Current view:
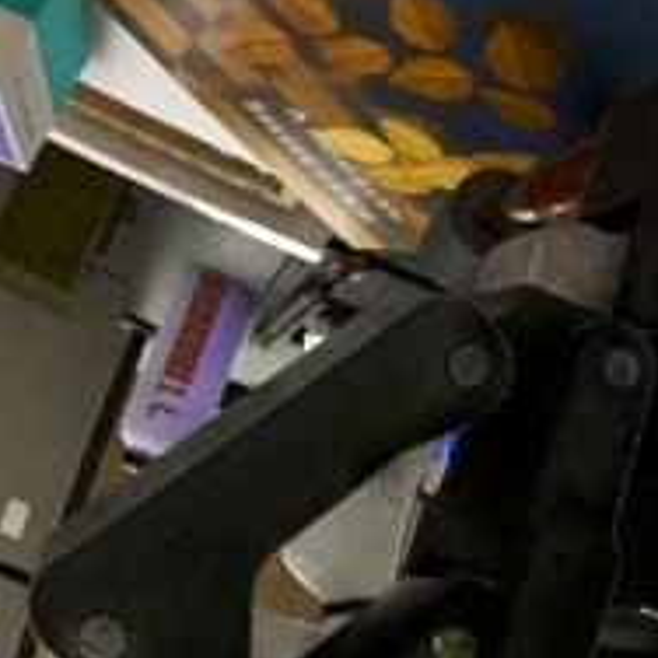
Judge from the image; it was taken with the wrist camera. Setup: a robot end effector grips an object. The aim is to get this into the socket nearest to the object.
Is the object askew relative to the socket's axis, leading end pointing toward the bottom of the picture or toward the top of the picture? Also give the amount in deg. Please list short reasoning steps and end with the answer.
Leading end at [512, 208]
20 mm back along its center line: [558, 190]
If it were straight, that would be at [547, 171]
The difference has a component of 16.8 px toward the bottom of the picture
At about 4.85 px/mm, that's 16.8 / 4.85 = 3.5 mm
Its back end leans asin(3.5 / 20) = 10° that way, so its leading end points toward the top of the picture
So: up, 10 deg

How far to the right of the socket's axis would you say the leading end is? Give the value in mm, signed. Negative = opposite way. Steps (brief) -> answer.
Leading end at [512, 208], socket at [500, 215]
Gap along the axis ≈ 2.1 mm
Pushed straight in, it lands at [508, 211]
Its miss has a component of 8.1 px right
Scale that way ≈ 4.58 px/mm
Offset = 8.1 / 4.58 = 1.8 mm
So: 1.8

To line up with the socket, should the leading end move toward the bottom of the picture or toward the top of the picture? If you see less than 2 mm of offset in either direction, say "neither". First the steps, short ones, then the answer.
Leading end at [512, 208], socket at [500, 215]
Gap along the axis ≈ 2.1 mm
Pushed straight in, it lands at [508, 211]
Its miss has a component of 4.7 px toward the top of the picture
Scale that way ≈ 4.45 px/mm
Offset = 4.7 / 4.45 = 1.1 mm
So: neither
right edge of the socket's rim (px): [527, 219]
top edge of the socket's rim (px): [501, 188]
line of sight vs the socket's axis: 28 deg
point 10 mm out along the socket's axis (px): [516, 197]
